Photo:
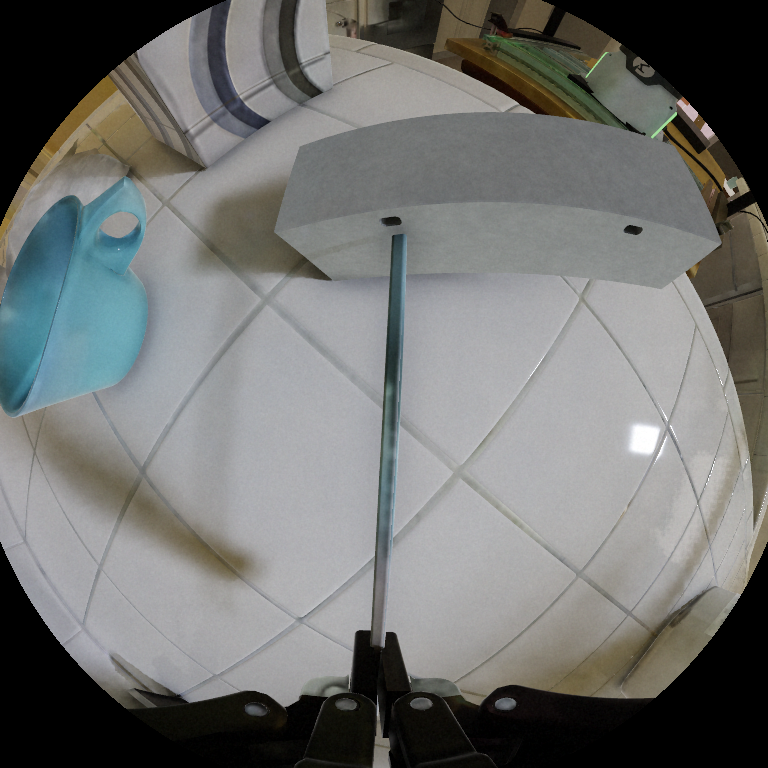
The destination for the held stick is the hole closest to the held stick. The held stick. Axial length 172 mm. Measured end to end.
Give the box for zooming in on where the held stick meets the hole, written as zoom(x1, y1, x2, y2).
zoom(310, 190, 430, 310)
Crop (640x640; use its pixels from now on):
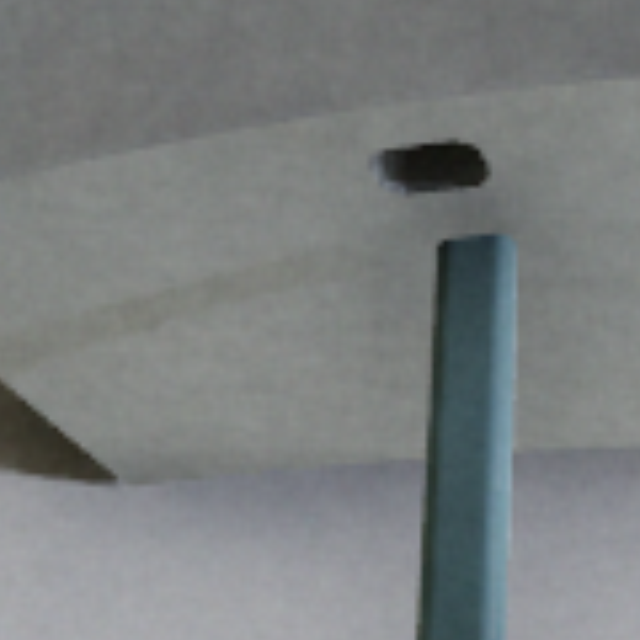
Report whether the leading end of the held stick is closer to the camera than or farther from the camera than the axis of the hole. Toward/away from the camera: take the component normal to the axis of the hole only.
Farther
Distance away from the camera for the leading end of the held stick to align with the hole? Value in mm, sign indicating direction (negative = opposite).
-5
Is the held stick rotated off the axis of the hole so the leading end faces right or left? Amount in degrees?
0°
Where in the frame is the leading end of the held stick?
[477, 249]
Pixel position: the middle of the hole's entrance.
[429, 168]
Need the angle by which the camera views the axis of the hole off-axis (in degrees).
54
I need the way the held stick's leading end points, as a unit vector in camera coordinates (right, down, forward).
[0.05, -0.99, 0.12]
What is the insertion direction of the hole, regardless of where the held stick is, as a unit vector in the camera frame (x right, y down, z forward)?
[0.06, -1.00, 0.06]
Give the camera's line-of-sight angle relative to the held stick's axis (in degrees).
54
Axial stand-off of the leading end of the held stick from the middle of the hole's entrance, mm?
2 mm
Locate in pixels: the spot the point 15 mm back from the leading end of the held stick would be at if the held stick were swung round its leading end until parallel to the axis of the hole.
[465, 488]
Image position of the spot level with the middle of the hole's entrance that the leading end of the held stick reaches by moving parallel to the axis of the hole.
[478, 221]
